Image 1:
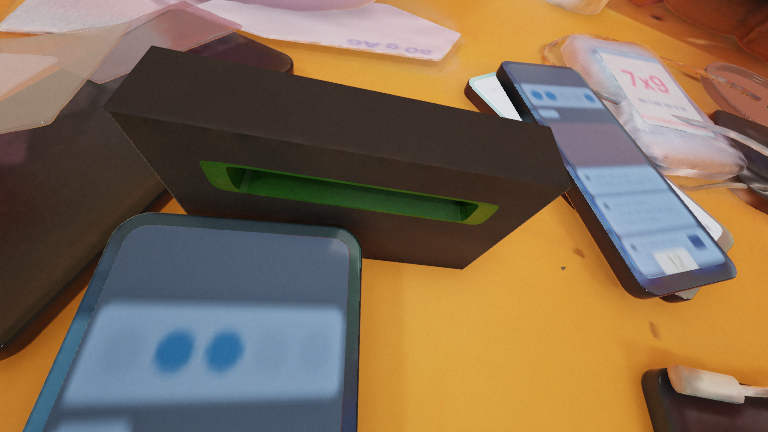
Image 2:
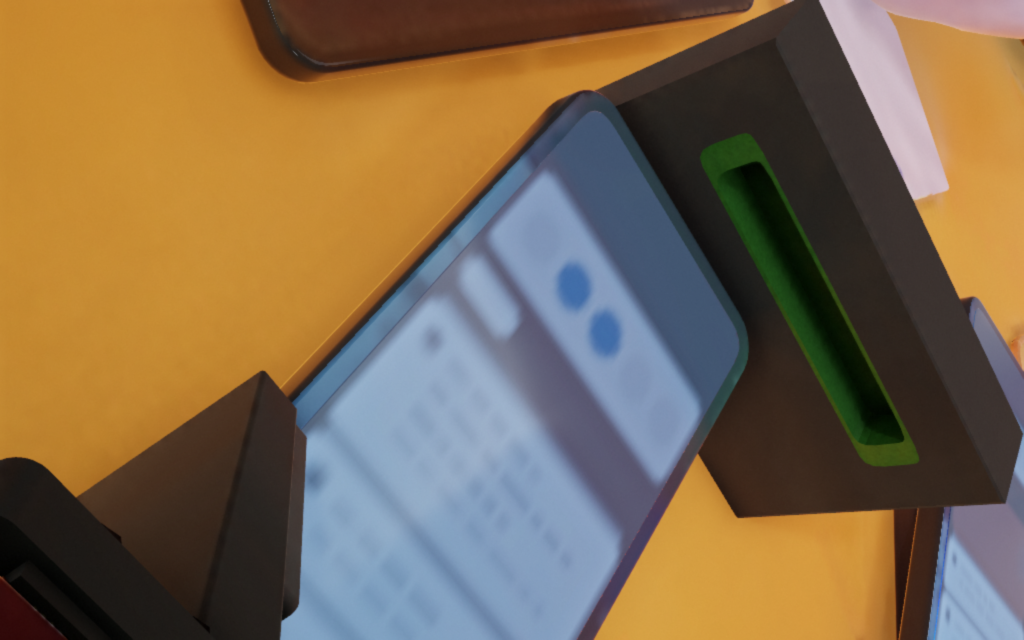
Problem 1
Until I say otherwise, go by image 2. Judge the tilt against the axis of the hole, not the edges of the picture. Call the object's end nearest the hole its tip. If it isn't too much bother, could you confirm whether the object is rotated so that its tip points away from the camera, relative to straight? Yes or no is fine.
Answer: No
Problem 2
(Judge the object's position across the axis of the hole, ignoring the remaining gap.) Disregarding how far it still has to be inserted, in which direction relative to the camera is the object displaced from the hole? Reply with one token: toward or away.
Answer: toward
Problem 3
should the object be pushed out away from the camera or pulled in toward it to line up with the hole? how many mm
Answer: pushed out away from the camera, 4.6 mm
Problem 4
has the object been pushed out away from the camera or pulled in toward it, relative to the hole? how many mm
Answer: pulled in toward the camera, 4.6 mm
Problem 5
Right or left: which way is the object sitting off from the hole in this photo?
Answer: left
